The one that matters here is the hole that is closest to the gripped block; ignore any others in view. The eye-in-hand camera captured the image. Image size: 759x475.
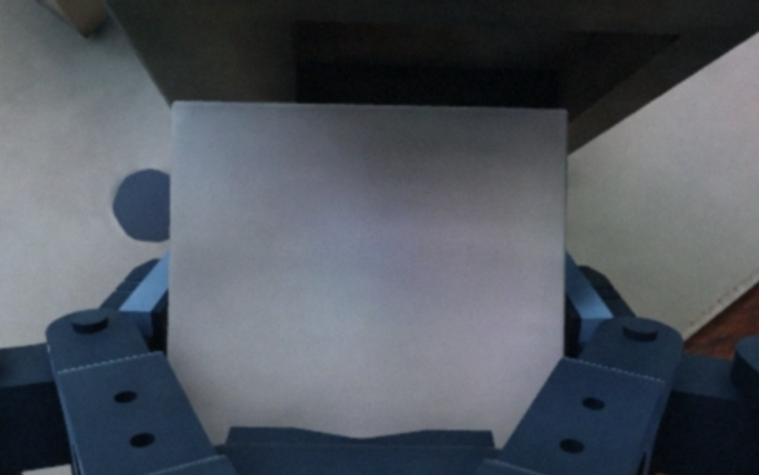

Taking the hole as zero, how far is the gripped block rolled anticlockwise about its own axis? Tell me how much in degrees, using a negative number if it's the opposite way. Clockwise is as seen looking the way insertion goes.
5

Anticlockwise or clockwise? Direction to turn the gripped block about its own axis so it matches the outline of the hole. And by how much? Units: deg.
5° clockwise

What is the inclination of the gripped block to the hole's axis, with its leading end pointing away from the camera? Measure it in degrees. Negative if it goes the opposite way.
-1

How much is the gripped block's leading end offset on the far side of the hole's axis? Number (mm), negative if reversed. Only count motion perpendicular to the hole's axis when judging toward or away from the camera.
-1.3

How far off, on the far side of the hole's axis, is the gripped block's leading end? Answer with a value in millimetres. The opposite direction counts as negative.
-1.3

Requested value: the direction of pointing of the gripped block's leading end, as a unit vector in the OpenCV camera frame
[0.02, -1.00, 0.00]

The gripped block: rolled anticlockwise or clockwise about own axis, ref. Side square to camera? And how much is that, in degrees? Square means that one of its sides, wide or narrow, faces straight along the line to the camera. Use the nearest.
1° anticlockwise

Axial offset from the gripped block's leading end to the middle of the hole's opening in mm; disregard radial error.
11.1 mm

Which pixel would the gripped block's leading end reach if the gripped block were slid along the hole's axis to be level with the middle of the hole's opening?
(372, 87)

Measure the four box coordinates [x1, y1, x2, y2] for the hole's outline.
[290, 19, 684, 132]

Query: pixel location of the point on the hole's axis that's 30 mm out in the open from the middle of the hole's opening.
(454, 248)

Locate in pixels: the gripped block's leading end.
(372, 146)

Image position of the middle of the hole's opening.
(454, 88)

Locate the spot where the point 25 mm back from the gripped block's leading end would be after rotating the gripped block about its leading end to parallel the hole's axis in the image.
(372, 281)

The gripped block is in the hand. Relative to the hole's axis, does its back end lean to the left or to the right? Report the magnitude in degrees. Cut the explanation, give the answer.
1° left
